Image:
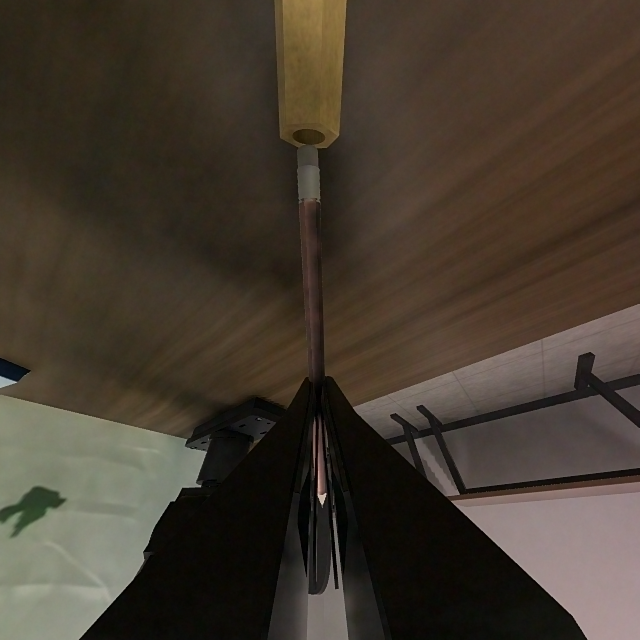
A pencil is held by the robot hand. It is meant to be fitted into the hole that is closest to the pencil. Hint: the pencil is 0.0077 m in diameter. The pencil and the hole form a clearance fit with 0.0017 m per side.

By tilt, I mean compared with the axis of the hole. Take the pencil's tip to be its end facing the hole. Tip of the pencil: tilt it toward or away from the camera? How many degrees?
Toward, 5°
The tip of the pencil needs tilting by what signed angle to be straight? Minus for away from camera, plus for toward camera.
+5°
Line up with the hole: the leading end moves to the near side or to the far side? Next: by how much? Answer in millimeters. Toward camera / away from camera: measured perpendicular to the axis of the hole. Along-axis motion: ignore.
far side, 3.0 mm
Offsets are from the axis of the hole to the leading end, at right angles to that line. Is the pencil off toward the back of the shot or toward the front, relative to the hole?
Toward the front
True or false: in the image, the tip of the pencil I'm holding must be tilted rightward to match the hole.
True
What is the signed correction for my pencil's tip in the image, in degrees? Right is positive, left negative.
3°
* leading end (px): (307, 148)
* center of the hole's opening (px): (308, 137)
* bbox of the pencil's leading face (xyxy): [296, 142, 317, 153]
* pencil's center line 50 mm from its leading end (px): (313, 298)
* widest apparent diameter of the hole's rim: 33 px
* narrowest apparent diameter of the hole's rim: 16 px
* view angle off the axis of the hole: 70 deg
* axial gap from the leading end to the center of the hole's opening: 4.0 mm
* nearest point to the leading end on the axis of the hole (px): (308, 152)
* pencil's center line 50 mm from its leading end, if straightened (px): (306, 295)
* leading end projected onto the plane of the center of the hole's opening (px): (307, 132)
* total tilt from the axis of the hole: 6 deg
